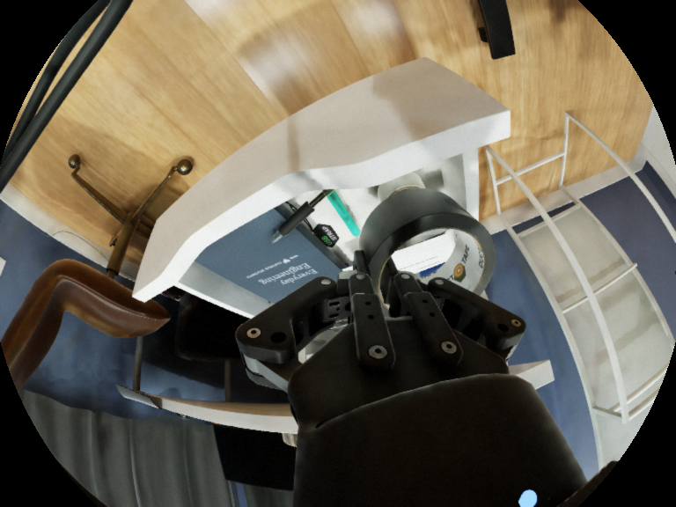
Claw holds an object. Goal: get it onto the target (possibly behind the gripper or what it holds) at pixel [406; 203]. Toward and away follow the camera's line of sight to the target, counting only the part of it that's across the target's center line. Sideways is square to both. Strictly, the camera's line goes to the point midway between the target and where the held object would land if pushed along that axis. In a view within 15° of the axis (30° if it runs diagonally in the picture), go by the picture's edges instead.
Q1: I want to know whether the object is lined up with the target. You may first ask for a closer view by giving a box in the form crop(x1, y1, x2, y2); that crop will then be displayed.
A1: crop(310, 140, 500, 330)
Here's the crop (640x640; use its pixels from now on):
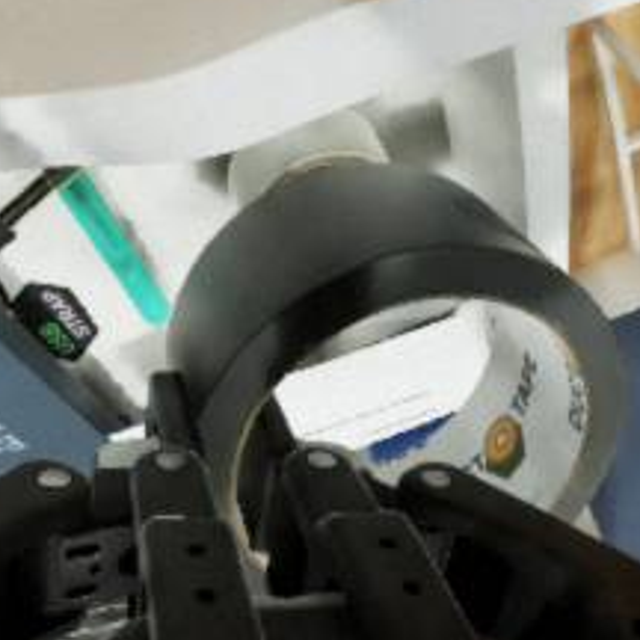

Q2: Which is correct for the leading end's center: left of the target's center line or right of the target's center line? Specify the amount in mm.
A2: 4.6 mm left

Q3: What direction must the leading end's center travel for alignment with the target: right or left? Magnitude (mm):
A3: 4.6 mm right

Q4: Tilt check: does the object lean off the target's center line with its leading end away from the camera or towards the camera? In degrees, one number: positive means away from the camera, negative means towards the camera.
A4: 24

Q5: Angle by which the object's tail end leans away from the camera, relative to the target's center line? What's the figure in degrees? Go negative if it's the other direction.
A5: -24

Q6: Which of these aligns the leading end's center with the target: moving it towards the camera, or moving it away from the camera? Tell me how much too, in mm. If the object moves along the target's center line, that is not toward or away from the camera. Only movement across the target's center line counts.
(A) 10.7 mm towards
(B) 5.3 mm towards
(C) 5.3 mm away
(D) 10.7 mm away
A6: C

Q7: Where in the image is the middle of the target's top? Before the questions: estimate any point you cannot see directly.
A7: (324, 214)

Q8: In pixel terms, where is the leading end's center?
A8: (357, 346)

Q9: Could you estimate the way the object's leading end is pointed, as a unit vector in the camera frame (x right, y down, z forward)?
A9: [-0.01, -0.54, 0.84]

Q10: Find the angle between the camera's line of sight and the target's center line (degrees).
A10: 50

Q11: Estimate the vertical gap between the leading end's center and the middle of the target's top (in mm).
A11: 48.4

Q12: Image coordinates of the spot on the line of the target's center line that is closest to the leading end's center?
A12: (377, 350)

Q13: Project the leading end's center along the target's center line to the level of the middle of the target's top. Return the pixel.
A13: (305, 209)
